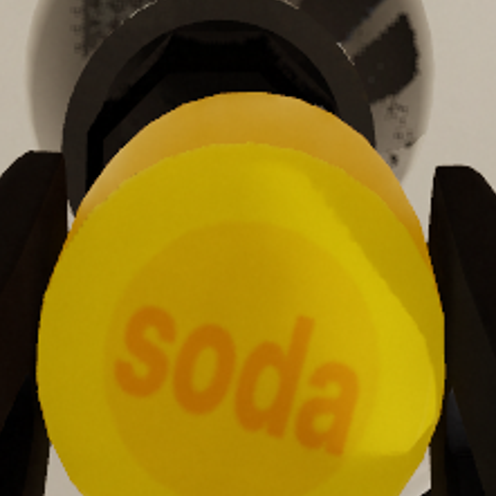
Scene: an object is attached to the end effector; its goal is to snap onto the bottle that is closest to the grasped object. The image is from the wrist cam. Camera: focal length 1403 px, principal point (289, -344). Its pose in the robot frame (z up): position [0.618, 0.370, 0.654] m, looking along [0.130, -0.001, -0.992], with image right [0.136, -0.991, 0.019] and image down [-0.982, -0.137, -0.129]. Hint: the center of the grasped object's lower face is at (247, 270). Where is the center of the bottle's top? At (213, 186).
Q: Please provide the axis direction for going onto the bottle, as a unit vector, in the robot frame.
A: [0.00, 0.00, -1.00]
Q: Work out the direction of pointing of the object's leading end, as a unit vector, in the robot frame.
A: [0.02, -0.01, -1.00]
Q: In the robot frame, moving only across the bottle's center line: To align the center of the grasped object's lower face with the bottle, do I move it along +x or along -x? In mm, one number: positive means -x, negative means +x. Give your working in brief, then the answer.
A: Move right ≈ -3.0 mm, along [0.14, -0.99, 0.00]
Move down in the image ≈ -4.7 mm, along [-0.99, -0.14, 0.00]
x: -3.0 × 0.14 + -4.7 × -0.99 = 4.2 mm
So: -4.2
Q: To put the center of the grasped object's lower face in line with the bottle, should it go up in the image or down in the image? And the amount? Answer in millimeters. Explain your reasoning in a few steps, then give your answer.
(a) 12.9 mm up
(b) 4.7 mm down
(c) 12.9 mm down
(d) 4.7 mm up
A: Leading end at (247, 270), bottle at (213, 186)
Gap along the axis ≈ 7.1 mm
Pushed straight on, it lands at (248, 244)
Its miss has a component of 57.7 px down in the image
Scale that way ≈ 12.33 px/mm
Offset = 57.7 / 12.33 = 4.7 mm
So: d
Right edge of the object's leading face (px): (422, 269)
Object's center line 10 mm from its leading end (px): (244, 314)
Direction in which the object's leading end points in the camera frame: [-0.01, 0.11, 0.99]
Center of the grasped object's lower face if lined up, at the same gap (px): (210, 208)
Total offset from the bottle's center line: 5.6 mm
